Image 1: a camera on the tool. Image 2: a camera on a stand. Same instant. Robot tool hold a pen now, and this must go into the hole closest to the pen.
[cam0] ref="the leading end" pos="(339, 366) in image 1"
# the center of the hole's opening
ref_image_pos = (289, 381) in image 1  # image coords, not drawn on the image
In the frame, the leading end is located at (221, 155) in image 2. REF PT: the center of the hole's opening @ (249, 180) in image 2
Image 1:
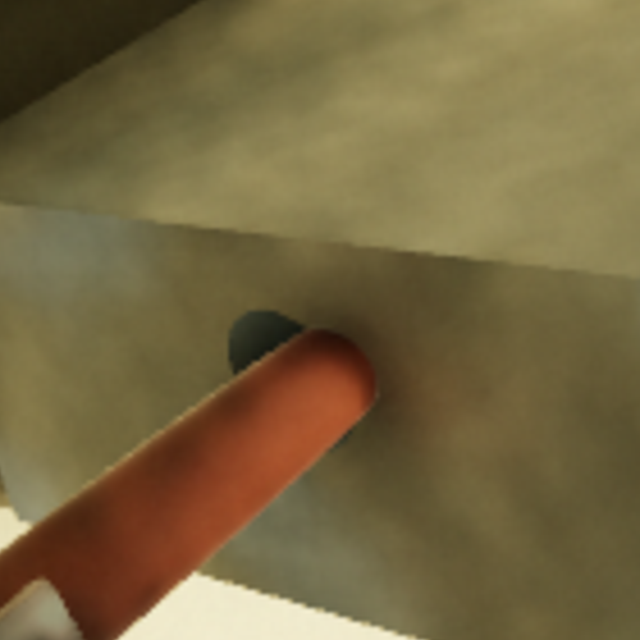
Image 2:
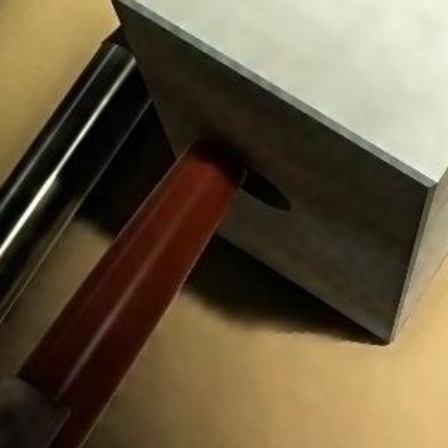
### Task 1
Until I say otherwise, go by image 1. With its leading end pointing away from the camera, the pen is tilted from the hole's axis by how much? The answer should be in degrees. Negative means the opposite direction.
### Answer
+1.8

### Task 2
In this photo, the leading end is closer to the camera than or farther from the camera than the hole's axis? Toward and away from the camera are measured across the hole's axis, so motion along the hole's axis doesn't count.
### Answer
closer

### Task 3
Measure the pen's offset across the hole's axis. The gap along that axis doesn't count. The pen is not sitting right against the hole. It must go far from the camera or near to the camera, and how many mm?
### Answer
Far from the camera, by 7.5 mm.

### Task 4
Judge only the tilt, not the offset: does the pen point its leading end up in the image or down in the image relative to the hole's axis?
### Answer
up

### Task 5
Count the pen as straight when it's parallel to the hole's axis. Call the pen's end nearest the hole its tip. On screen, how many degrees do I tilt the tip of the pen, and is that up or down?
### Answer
4.4°, down
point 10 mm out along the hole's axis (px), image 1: (196, 443)
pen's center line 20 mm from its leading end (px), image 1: (161, 511)
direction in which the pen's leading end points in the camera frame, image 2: [0.49, -0.79, 0.37]
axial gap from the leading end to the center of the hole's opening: 0.8 mm
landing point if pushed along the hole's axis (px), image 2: (225, 150)
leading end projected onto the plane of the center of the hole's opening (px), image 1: (346, 361)

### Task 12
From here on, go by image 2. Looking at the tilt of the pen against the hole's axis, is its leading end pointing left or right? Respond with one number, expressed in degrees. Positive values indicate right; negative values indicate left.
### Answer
-1.7

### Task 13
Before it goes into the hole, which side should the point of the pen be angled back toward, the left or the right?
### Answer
It should be angled back toward the right.

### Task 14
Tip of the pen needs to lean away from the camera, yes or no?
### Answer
No

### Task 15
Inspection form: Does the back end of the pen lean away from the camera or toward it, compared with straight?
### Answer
The back end leans 4.4° toward the camera.

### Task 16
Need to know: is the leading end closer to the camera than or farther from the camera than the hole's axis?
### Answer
closer
